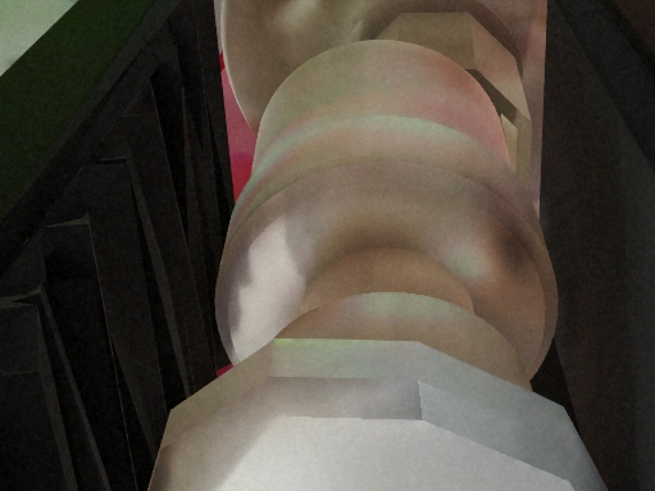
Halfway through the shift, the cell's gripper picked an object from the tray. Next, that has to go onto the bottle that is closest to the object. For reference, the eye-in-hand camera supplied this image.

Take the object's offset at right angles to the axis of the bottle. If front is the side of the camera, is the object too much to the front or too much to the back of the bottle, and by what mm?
Too much to the front, 1.5 mm.
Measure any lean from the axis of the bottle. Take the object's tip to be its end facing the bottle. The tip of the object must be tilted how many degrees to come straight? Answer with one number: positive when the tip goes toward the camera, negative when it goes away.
-3°
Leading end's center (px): (380, 158)
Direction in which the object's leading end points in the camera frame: [0.01, -0.47, 0.88]
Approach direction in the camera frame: [0.05, -0.42, 0.91]
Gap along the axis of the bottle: 3.3 mm
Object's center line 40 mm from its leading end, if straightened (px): (347, 431)
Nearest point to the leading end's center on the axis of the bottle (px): (435, 175)
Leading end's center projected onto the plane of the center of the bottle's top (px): (382, 145)
